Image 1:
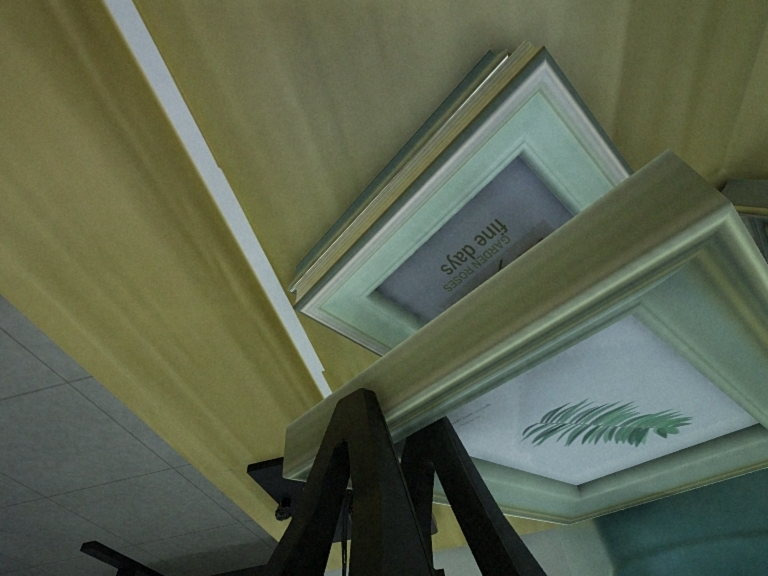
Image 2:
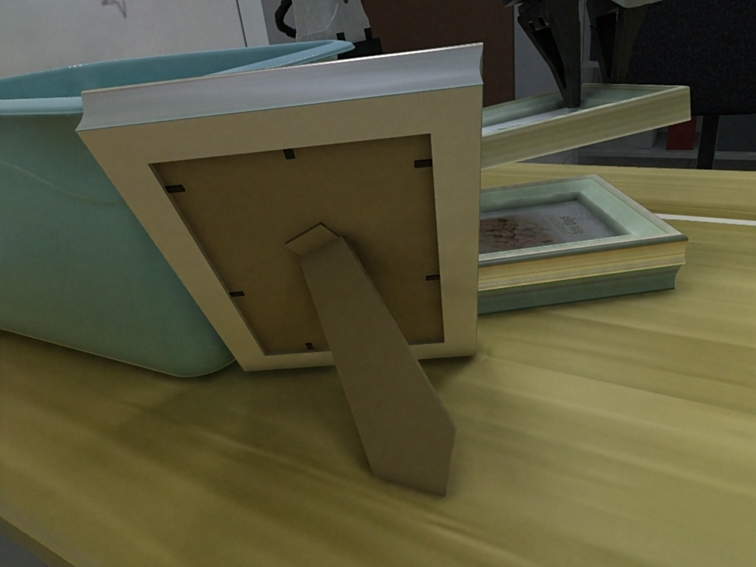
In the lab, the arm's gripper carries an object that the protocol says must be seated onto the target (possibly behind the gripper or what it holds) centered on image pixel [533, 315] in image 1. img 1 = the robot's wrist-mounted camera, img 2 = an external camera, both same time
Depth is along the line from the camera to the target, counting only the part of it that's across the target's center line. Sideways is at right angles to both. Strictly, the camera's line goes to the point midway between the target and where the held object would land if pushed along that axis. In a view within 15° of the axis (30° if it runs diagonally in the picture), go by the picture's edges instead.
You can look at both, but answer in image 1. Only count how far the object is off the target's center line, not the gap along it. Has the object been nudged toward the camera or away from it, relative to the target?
Away from it

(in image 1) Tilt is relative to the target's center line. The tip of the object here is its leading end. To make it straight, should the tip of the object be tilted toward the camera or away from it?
The tip should be tilted 7° away from the camera.

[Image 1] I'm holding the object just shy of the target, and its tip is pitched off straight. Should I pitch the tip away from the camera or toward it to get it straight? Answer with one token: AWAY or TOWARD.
AWAY

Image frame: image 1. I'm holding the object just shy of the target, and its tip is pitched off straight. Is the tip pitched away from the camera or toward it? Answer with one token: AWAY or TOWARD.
TOWARD

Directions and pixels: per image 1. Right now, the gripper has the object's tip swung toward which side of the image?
Right

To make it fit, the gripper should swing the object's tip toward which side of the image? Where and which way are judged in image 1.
Left

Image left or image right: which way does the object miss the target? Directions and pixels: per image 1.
Image left

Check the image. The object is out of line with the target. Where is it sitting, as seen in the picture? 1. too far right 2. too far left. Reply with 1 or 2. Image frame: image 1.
2

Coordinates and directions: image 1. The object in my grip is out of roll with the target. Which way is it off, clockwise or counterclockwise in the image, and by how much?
Counterclockwise, by 2°.

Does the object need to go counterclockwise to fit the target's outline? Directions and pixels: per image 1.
No

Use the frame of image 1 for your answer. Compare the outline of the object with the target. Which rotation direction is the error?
Counterclockwise
